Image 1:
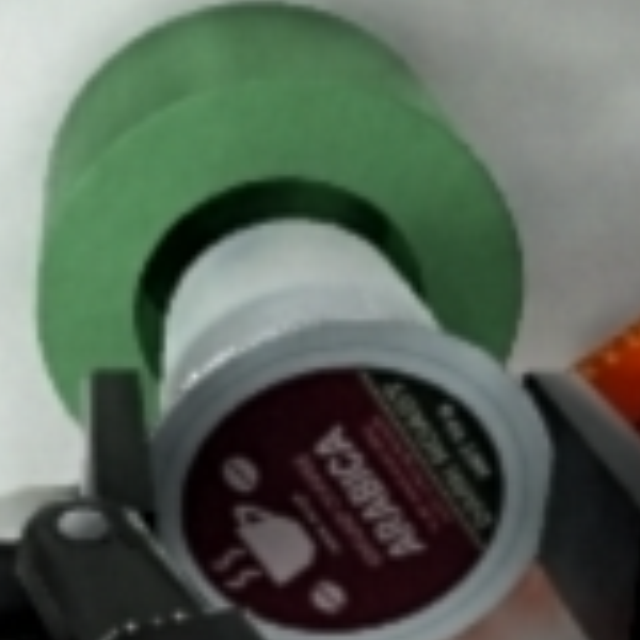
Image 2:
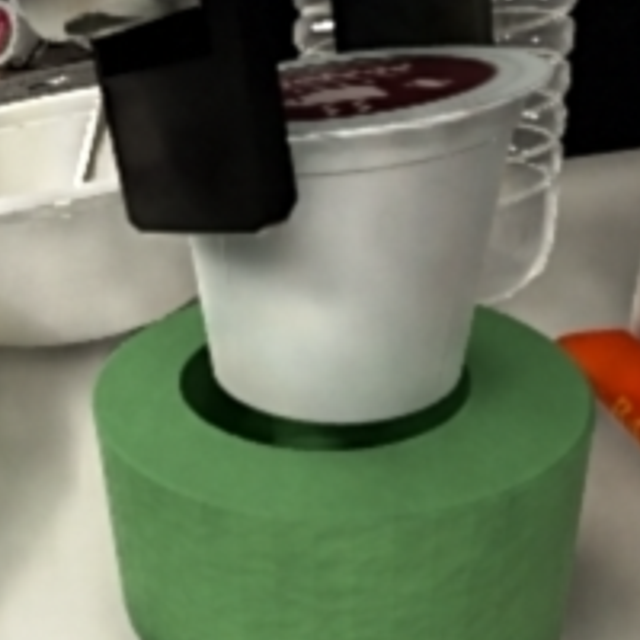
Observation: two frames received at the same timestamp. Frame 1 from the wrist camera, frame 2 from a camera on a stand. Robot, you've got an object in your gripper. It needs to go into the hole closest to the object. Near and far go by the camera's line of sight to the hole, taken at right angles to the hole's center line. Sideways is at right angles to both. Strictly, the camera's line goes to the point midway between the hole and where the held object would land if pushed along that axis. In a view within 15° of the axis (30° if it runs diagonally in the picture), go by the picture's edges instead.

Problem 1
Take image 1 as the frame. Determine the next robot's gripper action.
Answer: Move the object 2.2 mm to the near side. Then slide it straight in.
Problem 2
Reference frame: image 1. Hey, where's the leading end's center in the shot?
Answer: (285, 326)
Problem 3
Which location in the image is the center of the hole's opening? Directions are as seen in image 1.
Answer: (278, 311)
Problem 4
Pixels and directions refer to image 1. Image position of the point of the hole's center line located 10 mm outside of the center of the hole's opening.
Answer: (287, 344)
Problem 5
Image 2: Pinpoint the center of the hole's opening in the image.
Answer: (315, 374)
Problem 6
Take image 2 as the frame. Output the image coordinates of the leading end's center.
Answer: (330, 367)
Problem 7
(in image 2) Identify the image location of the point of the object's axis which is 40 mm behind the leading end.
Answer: (329, 118)
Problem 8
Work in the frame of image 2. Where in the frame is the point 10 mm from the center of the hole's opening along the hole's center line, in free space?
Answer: (314, 319)
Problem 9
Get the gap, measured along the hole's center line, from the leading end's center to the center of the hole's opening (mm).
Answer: 1.2 mm
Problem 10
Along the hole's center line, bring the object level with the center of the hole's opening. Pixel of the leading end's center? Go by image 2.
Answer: (330, 374)
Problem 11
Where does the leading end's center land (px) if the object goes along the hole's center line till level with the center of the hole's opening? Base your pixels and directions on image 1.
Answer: (284, 323)
